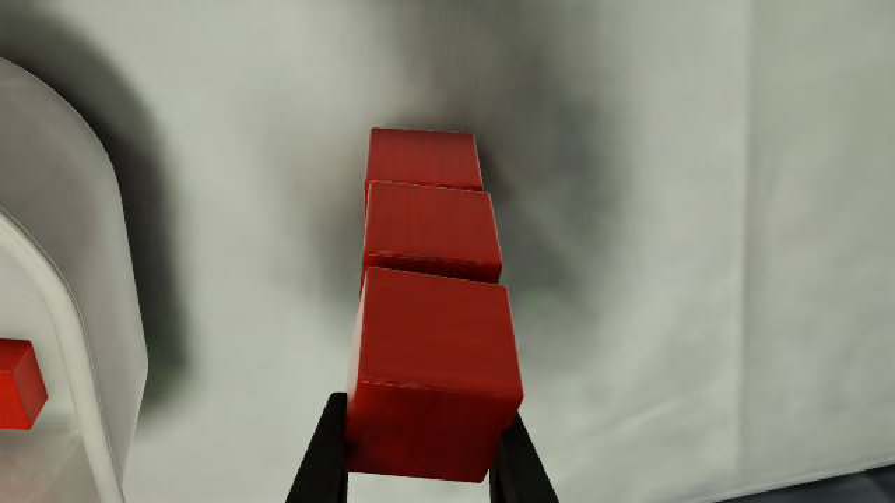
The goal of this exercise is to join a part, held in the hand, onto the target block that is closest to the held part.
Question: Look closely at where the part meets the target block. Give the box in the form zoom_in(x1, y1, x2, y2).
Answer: zoom_in(330, 180, 600, 450)
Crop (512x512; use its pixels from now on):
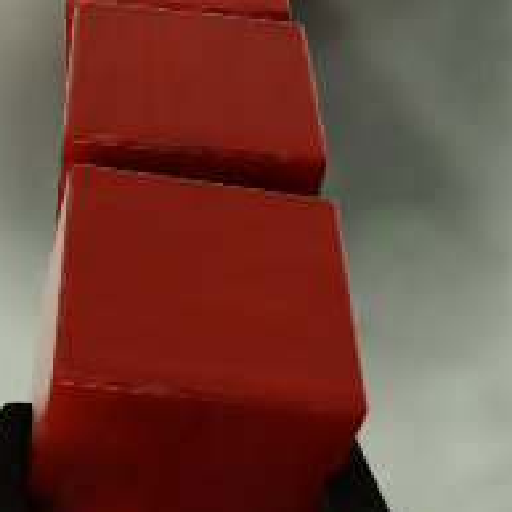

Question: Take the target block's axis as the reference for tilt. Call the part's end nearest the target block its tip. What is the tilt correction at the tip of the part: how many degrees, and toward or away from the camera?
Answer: 4° away from the camera

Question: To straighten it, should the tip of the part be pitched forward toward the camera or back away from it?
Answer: The tip should be pitched back away from the camera.

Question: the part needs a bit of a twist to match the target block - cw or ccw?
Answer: ccw

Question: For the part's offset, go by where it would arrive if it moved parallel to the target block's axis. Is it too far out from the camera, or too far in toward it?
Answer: Too far out from the camera, 2 mm.

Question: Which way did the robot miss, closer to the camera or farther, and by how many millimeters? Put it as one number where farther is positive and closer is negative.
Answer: +2 mm

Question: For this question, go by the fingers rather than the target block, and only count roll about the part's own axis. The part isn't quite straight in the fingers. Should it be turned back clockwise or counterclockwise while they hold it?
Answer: It should be turned back counterclockwise, 10 degrees.
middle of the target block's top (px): x=181, y=247
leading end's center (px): x=179, y=270
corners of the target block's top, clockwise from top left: x=62, y=133, x=332, y=158, x=284, y=345, x=44, y=328
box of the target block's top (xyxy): [44, 133, 332, 345]
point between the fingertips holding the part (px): x=171, y=427
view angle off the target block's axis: 42 deg
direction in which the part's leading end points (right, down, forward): [-0.04, -0.65, 0.76]
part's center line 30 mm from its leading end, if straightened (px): x=185, y=469
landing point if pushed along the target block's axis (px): x=179, y=256
